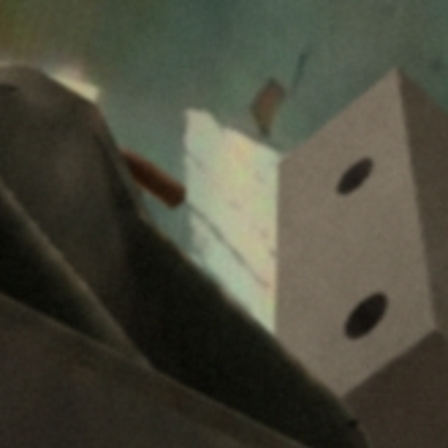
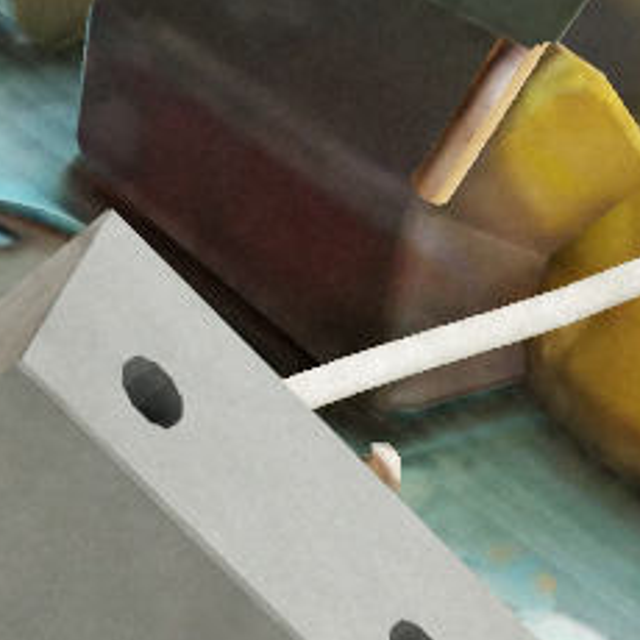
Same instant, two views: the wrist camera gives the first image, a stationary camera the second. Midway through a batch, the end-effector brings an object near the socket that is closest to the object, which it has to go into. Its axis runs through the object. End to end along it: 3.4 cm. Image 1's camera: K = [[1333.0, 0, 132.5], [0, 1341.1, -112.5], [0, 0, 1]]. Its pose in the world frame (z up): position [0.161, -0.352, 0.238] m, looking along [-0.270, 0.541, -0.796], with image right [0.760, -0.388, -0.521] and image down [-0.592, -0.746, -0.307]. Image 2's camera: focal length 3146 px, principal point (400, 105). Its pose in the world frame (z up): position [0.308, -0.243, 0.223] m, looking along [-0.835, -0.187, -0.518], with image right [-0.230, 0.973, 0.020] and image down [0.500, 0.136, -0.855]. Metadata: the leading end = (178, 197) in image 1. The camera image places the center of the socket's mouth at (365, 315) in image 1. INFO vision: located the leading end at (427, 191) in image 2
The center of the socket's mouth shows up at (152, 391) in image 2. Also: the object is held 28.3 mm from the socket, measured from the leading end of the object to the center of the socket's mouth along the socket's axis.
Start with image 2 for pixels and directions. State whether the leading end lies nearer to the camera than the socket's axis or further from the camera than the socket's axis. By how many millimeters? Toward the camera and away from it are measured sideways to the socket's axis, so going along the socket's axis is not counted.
further, 7.3 mm

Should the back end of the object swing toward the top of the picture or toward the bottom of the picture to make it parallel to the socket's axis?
down
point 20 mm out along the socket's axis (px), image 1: (258, 219)
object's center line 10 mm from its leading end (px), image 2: (487, 98)
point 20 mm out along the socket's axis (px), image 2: (317, 261)
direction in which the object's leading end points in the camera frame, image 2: [-0.48, 0.77, 0.41]
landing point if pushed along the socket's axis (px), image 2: (194, 375)
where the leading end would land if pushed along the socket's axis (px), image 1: (327, 330)

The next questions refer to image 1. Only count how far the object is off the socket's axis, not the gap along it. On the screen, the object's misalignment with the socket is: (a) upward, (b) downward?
(b) downward

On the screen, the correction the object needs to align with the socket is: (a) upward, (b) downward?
(a) upward
